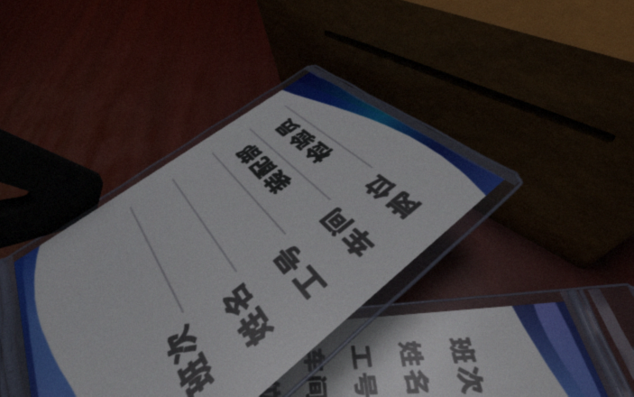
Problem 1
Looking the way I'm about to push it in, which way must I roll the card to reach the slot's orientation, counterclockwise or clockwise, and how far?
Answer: Clockwise, 5°.

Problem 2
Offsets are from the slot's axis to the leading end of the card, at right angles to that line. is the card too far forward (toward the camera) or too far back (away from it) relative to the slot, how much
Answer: too far back, 10.3 mm

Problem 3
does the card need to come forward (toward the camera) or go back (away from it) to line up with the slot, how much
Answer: forward, 10.3 mm

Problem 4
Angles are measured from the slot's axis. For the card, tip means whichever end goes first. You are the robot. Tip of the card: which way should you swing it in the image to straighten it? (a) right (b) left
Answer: b

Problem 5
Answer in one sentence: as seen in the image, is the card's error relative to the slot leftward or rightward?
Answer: Its error is leftward.
